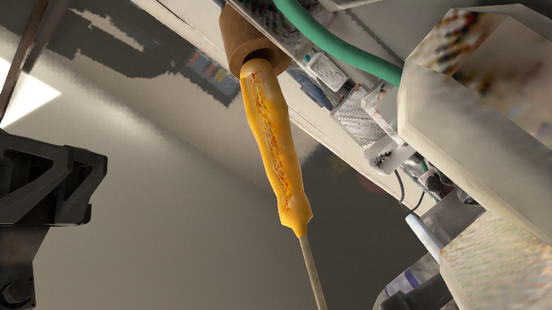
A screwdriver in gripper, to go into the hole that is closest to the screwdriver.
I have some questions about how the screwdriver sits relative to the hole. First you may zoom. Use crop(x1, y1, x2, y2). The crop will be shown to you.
crop(140, 0, 300, 160)
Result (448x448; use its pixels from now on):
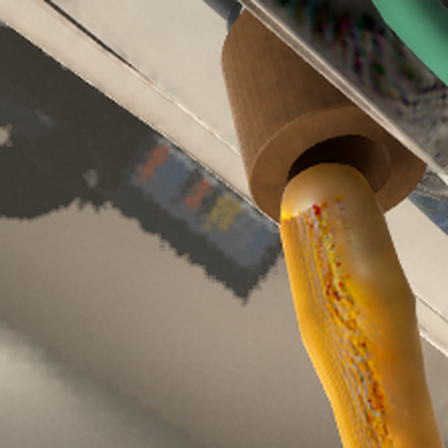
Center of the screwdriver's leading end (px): [322, 184]
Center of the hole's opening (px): [341, 174]
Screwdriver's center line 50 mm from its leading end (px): [377, 390]
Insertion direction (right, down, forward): [-0.24, -0.90, 0.36]
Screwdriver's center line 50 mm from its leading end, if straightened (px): [380, 398]
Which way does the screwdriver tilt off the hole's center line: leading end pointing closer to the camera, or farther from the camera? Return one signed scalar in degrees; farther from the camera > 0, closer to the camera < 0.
+4
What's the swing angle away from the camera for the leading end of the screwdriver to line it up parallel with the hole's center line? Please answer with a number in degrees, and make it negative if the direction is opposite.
-4
